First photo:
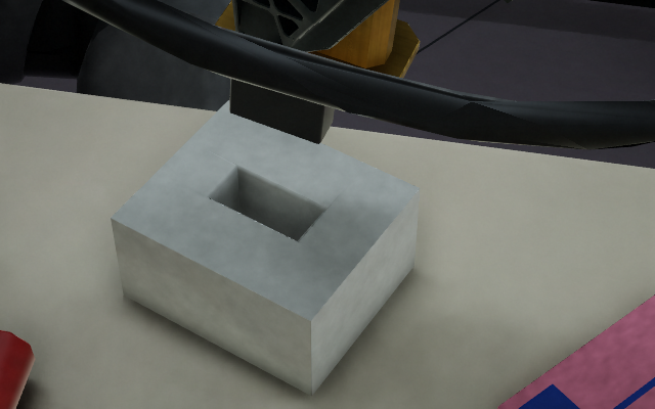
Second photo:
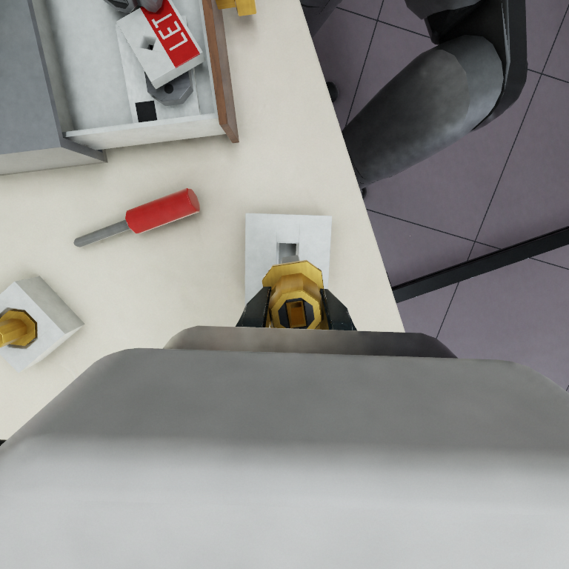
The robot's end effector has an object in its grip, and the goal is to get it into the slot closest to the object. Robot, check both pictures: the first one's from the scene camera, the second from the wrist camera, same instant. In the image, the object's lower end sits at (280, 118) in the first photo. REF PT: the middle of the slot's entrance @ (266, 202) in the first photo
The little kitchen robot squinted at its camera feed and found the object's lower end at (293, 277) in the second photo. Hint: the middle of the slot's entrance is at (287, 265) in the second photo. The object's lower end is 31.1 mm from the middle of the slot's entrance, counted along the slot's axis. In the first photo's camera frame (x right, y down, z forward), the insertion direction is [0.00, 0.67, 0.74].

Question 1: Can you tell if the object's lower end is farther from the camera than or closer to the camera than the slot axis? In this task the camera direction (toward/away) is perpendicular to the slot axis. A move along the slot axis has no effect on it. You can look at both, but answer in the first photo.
Farther
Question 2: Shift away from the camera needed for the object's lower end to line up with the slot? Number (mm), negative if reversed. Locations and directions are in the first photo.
-1.2
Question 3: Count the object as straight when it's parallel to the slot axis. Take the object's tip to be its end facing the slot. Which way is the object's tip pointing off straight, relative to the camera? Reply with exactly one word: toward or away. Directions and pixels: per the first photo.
away
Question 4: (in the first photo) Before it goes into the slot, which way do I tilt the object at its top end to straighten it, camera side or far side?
Far side
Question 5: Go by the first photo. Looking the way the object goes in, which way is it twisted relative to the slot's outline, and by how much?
Counterclockwise, 11°
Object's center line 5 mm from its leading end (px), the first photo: (281, 105)
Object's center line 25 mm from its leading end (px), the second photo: (294, 291)
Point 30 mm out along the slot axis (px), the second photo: (287, 272)
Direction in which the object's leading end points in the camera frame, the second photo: [0.01, -0.28, 0.96]
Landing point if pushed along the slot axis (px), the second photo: (292, 269)
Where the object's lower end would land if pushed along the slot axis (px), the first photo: (283, 198)
